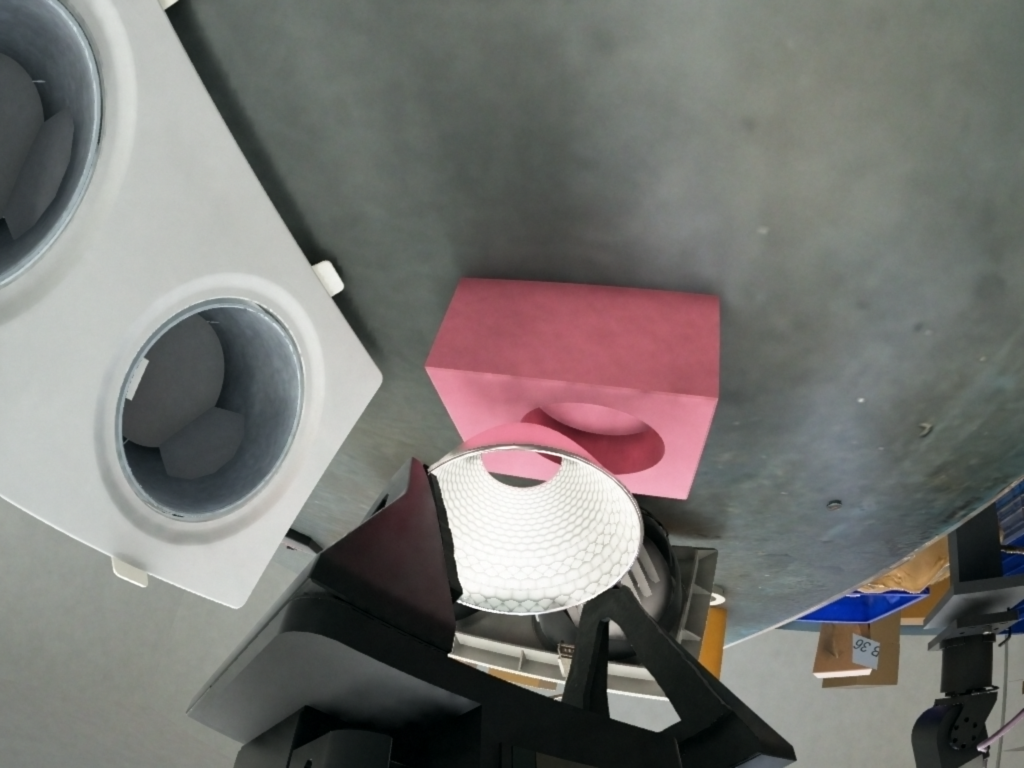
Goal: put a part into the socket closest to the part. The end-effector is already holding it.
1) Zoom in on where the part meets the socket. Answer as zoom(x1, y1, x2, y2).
zoom(270, 230, 720, 680)
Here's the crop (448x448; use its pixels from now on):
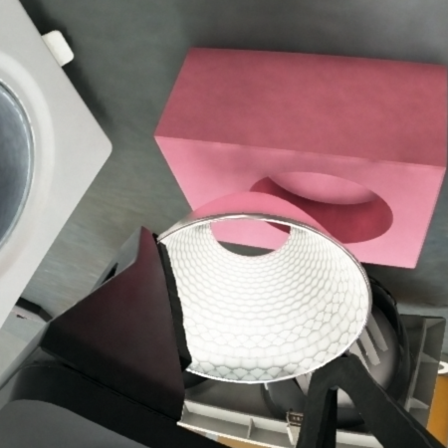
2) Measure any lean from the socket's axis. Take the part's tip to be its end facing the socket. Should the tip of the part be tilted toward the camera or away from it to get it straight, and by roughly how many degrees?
Toward the camera, 28°
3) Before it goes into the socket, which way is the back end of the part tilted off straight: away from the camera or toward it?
The back end is tilted 28° toward the camera.
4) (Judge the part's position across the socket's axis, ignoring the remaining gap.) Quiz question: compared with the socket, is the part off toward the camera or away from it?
Toward it
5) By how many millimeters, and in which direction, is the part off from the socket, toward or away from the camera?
1 mm toward the camera
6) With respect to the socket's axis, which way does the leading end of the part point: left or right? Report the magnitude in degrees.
left, 10°
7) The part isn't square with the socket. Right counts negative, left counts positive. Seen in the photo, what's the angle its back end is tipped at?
-10°
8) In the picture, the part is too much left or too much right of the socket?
Too much left
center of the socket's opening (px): (319, 212)
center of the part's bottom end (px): (250, 226)
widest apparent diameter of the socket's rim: 147 px
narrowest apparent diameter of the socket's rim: 67 px
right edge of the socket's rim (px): (390, 227)
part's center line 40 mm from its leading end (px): (247, 311)
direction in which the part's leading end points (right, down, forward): [0.04, -0.51, 0.86]
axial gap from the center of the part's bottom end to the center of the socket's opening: 12 mm
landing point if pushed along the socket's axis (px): (258, 196)
